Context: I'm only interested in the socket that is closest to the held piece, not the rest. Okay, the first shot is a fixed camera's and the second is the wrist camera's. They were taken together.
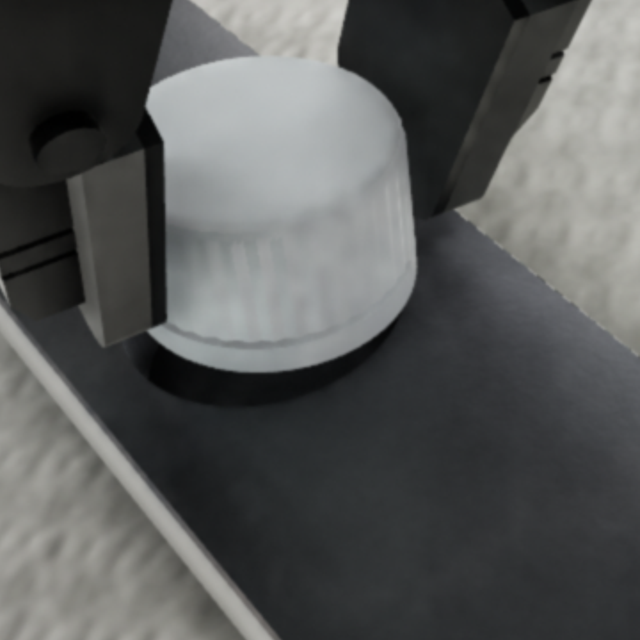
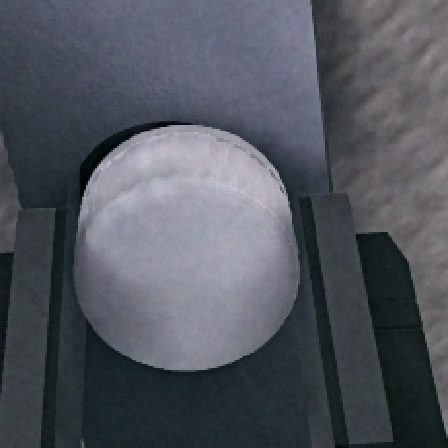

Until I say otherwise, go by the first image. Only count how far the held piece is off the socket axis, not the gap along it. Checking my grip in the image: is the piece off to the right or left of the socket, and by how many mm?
Right, 2 mm

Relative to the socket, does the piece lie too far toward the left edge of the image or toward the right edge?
It lies too far toward the right edge.

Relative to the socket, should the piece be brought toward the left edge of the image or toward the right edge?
It should be brought toward the left edge.

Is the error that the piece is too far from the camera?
Yes

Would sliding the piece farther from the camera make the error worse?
Yes

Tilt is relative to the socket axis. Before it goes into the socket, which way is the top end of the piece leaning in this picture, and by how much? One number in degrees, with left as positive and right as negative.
-5°
